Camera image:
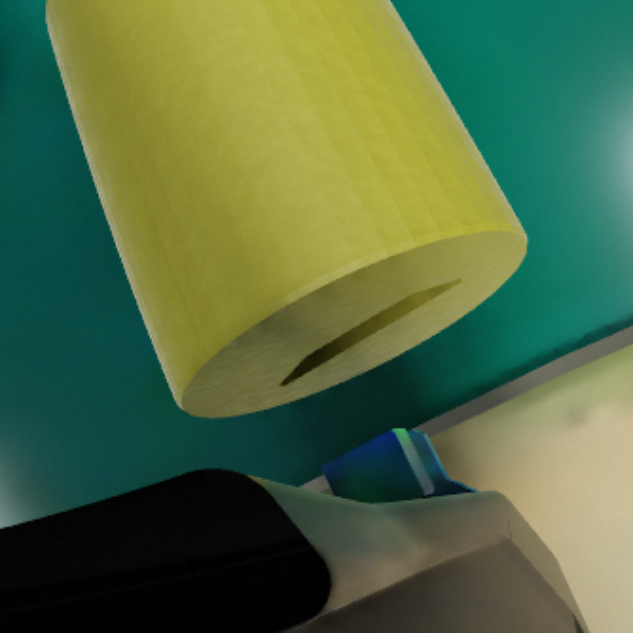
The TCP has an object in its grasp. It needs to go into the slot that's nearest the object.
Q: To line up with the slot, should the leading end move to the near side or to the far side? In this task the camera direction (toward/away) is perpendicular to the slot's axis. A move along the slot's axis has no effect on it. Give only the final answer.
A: near side
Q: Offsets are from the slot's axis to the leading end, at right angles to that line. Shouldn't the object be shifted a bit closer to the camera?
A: Yes
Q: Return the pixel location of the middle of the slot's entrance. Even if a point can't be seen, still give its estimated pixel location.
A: [358, 334]
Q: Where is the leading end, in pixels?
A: [364, 446]
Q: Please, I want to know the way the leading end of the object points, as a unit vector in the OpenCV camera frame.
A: [-0.44, -0.87, 0.22]
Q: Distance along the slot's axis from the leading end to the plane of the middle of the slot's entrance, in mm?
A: 9 mm
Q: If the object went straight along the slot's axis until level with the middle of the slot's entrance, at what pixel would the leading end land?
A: [325, 366]
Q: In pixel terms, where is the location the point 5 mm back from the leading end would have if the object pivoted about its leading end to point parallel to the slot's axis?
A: [385, 490]
